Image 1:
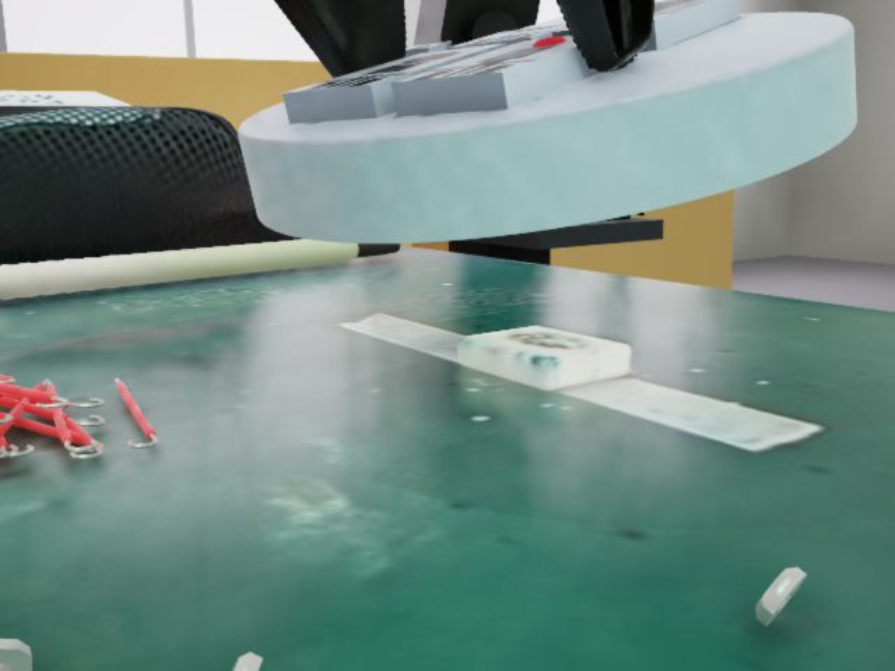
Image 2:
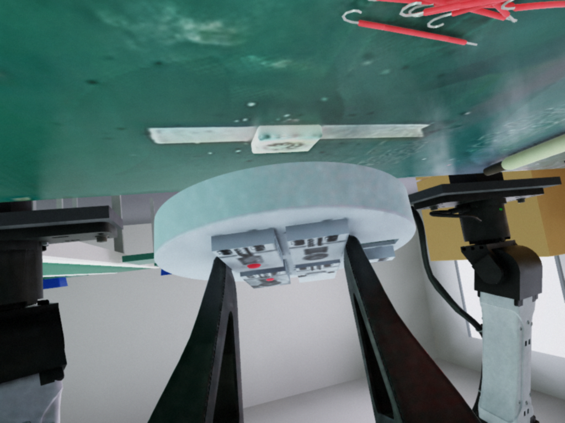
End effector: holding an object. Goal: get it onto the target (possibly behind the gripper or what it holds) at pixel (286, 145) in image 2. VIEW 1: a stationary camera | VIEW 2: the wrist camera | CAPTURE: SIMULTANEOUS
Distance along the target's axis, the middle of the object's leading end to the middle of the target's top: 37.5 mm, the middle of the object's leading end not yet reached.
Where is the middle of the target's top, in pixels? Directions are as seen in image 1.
(542, 340)
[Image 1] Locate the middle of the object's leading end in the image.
(539, 150)
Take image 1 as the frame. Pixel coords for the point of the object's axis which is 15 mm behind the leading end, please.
(527, 67)
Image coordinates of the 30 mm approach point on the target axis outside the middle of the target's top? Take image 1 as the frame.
(541, 189)
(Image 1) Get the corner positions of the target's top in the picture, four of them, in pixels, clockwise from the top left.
(453, 335), (538, 323), (637, 344), (546, 360)
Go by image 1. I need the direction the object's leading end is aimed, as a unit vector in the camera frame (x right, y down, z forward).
[0.17, 0.92, 0.36]
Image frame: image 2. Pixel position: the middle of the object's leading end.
(285, 223)
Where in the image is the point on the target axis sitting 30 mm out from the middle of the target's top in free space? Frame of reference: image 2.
(294, 207)
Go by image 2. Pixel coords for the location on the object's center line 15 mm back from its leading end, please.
(289, 256)
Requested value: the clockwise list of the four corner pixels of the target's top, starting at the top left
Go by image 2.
(259, 138), (324, 136), (308, 152), (250, 154)
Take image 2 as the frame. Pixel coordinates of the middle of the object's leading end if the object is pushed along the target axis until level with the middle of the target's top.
(274, 141)
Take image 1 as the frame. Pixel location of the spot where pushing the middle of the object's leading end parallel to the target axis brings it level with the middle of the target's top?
(540, 349)
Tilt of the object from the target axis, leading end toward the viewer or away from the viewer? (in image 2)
away
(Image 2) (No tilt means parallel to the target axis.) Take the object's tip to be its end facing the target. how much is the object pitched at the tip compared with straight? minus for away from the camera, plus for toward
-14°
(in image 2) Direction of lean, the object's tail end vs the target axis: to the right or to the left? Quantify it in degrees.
0 deg
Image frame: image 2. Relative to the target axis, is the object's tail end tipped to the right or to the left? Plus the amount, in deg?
0 deg
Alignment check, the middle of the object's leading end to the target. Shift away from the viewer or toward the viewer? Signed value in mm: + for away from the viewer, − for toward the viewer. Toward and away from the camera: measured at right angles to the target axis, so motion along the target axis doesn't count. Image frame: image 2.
8
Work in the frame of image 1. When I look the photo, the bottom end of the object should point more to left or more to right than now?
left
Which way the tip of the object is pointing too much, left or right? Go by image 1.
It points too much to the right.
